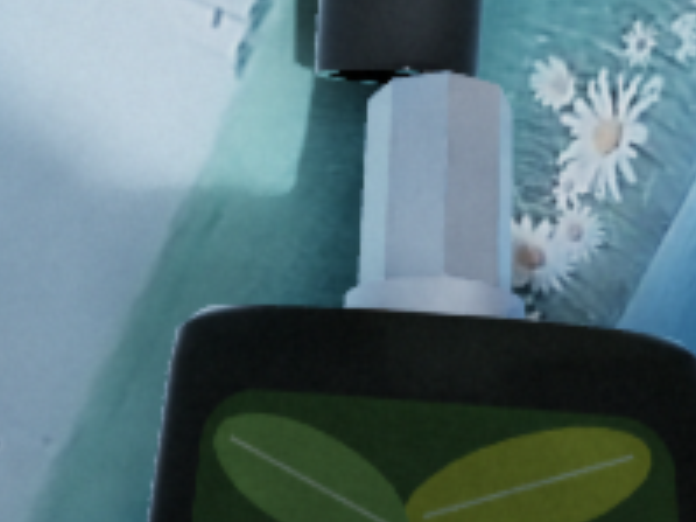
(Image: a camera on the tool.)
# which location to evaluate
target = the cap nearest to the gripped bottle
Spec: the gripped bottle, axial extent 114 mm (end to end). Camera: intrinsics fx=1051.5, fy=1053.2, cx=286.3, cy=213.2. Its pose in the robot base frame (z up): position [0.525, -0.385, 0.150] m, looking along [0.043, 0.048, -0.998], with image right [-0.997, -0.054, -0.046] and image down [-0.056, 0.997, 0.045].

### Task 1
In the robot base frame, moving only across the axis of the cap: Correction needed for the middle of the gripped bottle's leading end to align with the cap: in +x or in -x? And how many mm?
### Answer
+x, 4.6 mm
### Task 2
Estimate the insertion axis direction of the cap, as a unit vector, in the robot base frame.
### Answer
[0.00, -1.00, 0.00]
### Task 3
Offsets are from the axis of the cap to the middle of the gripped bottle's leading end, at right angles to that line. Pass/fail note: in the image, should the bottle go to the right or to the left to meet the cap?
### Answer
To the left
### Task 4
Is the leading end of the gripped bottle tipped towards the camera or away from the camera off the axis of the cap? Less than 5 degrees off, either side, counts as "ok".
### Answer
Away
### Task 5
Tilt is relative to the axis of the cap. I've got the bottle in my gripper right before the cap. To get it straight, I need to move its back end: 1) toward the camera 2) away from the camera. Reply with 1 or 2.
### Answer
2
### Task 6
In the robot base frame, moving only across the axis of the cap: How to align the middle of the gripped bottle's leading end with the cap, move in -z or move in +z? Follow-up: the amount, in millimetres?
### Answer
Hard to tell from this view: probably between 18.0 mm -z and 1.0 mm +z. I'd look again from closer, or from another side.
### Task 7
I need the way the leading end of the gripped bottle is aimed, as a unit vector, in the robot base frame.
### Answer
[-0.01, -0.92, -0.38]
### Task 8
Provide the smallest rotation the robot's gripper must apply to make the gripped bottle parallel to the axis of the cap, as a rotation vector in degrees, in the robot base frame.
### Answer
[-22, 0, 1]
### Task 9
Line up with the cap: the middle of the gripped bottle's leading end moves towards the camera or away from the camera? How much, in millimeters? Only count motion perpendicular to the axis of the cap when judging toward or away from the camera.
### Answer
Unclear from this view: probably between 5.0 mm towards and 16.0 mm away. I'd look again from closer, or from another side.
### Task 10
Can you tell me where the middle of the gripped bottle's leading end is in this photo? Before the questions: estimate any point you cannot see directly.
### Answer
(439, 104)
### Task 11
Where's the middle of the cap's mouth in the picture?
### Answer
(395, 77)
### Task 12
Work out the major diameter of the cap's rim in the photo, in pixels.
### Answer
139 px
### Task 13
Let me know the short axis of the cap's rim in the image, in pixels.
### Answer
12 px
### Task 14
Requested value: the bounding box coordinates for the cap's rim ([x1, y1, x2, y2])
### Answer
[326, 70, 465, 84]
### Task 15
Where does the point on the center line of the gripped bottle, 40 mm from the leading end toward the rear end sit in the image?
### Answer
(428, 452)
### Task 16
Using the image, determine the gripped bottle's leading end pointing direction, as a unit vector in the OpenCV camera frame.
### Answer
[0.08, -0.94, 0.33]
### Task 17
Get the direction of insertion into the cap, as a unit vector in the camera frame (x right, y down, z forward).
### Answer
[0.05, -1.00, -0.05]
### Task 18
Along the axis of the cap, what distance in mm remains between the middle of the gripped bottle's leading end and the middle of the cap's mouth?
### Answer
4.0 mm
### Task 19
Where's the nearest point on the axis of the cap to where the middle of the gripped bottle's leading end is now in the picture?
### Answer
(394, 109)
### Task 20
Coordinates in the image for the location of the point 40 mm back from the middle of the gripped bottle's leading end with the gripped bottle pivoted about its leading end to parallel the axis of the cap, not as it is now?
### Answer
(419, 442)
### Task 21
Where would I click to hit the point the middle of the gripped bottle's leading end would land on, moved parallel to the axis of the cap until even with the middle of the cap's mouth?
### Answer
(441, 69)
